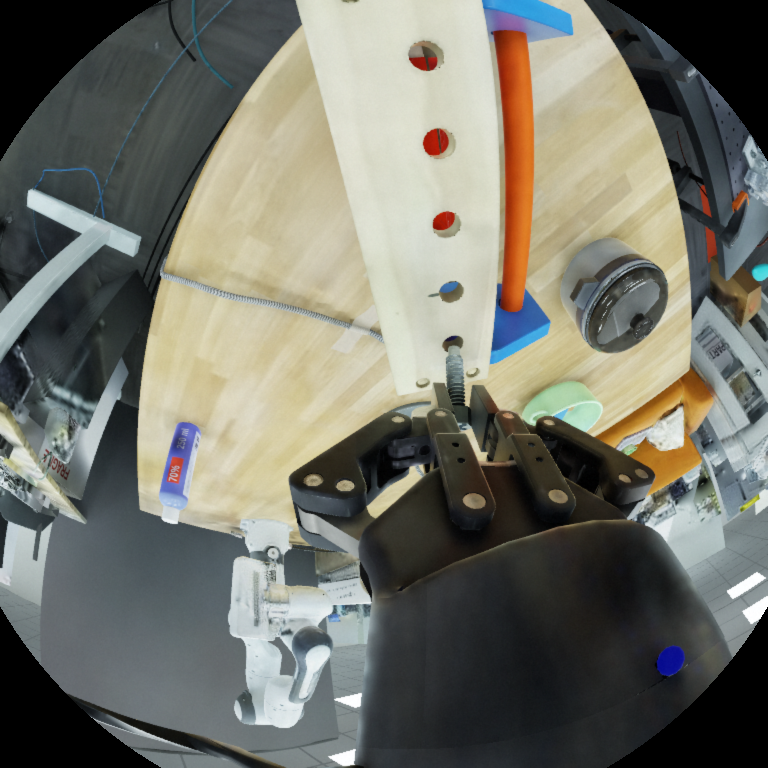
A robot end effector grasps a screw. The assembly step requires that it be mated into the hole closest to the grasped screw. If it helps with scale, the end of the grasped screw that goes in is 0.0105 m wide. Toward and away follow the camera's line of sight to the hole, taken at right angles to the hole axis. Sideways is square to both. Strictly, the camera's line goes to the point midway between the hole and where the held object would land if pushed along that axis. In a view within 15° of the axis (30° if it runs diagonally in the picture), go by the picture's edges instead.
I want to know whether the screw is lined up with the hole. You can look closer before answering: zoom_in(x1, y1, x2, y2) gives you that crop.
zoom_in(400, 310, 510, 420)
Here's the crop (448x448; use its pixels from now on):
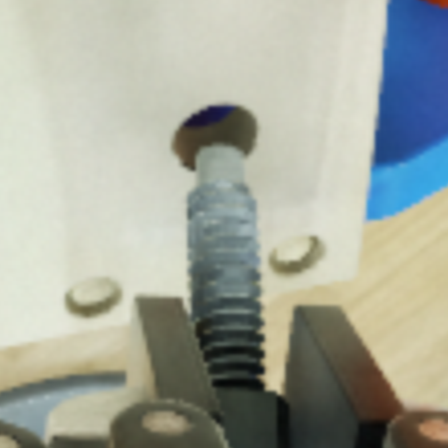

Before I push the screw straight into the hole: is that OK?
Not yet. Tilt the screw's tail end 15° right and 11° toward the camera, pivoting on its leading end. Then slide it straight in.

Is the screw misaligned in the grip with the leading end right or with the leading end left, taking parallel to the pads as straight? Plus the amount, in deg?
0°
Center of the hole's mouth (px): (216, 138)
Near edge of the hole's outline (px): (205, 108)
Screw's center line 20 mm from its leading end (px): (224, 272)
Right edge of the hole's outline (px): (258, 123)
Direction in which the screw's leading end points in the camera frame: [0.06, -0.91, 0.40]
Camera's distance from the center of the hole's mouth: 19.7 cm
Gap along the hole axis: 4 mm
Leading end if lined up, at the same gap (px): (222, 154)
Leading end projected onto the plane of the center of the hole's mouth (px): (213, 139)
